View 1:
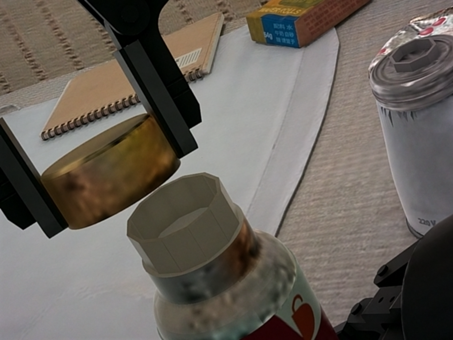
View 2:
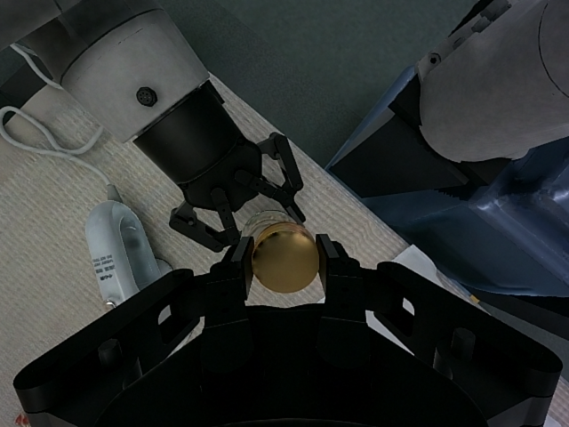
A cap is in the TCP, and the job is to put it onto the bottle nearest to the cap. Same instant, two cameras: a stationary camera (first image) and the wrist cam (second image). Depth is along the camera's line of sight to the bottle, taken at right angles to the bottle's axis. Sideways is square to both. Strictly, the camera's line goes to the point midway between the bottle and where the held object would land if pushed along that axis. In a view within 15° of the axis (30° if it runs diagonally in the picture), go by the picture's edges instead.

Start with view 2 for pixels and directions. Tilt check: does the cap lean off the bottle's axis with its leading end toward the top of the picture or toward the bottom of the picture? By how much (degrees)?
up, 13.9°

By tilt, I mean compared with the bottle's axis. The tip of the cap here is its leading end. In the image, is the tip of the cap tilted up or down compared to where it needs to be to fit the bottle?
up

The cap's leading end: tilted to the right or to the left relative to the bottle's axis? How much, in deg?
right, 1.3°

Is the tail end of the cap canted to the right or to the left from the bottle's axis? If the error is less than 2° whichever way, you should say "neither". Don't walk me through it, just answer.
neither

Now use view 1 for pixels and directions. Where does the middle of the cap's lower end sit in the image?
(125, 194)

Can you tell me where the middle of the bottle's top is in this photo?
(173, 206)

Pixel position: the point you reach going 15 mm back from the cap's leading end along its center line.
(100, 153)

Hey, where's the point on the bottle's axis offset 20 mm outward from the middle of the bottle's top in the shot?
(143, 157)

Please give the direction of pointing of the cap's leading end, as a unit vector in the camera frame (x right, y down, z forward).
[0.48, 0.85, 0.22]

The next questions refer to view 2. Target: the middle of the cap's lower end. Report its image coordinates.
(285, 251)

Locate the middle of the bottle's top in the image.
(269, 248)

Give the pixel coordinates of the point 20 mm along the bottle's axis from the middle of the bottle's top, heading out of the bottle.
(268, 253)

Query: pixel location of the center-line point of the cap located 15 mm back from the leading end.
(285, 261)

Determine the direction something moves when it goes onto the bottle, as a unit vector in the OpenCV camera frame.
[-0.02, -0.02, 1.00]

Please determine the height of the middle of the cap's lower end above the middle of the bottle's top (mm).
12 mm

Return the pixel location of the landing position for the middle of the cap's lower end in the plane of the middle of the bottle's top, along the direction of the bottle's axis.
(285, 248)

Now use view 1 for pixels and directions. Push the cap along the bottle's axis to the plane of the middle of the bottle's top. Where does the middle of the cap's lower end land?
(144, 223)
